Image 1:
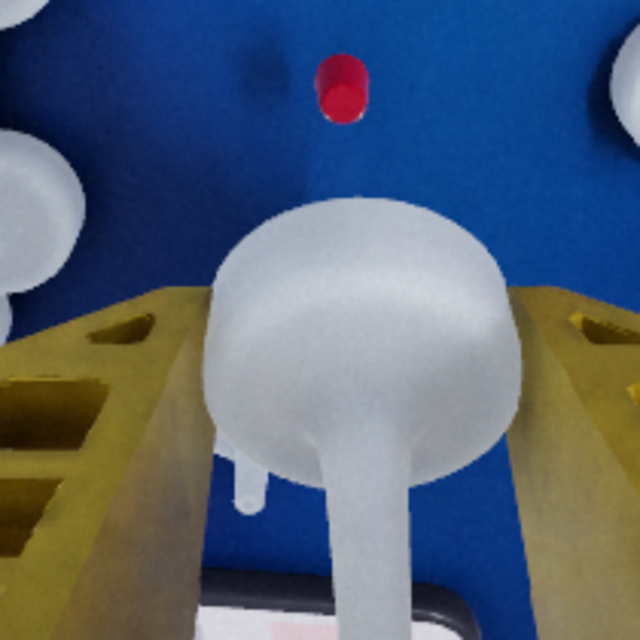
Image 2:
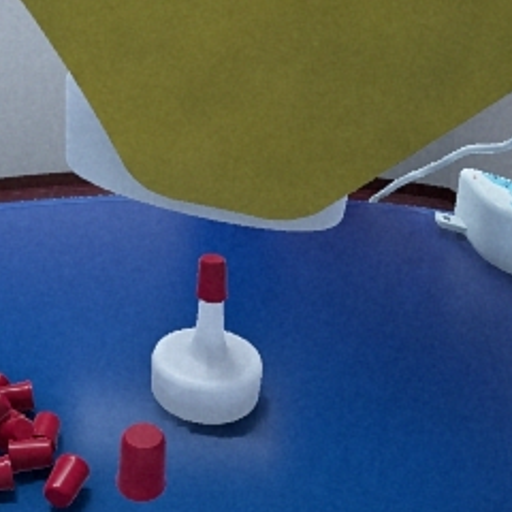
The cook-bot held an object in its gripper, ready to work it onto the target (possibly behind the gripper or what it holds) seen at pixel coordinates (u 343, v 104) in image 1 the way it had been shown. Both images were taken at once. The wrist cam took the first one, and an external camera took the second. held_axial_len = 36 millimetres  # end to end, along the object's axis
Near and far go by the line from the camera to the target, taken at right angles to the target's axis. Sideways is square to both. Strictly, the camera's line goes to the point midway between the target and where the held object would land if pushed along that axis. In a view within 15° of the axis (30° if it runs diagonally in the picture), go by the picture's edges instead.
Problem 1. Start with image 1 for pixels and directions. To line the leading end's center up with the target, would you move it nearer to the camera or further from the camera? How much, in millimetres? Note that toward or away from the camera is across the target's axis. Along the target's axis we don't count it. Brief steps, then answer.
Image 1: leading end at (357, 313), target at (343, 104)
Image 2: leading end at (205, 174), target at (143, 435)
Let g be the gap along the axis, d the offset away from image 1's camera, and s the offset to the right in image 1
s ≈ 0.0 mm
In image 1 it looks 22.7 mm out along the axis: 0.39 g + 0.92 d = 22.7
In image 2 it looks 29.1 mm out along the axis: 0.75 g - 0.02 d + 0.66 s = 29.1
Solving: g = 39.0 mm, d = 8.1 mm
=> 8.1 mm nearer

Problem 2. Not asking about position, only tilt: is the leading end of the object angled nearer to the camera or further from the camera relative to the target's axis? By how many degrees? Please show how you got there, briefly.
If it were straight, the object would be seen about 36° from end-on
It's seen about 45° from end-on
Its rear end leans 45 - 36 = 9° further from the camera, so its leading end points nearer to the camera
=> 9° nearer
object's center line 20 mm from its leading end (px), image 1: (366, 477)
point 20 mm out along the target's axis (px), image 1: (347, 167)
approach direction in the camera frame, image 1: [0.03, -0.37, 0.93]
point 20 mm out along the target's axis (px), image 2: (145, 318)
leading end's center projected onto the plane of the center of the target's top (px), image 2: (194, 438)
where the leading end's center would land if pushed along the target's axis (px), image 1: (346, 153)
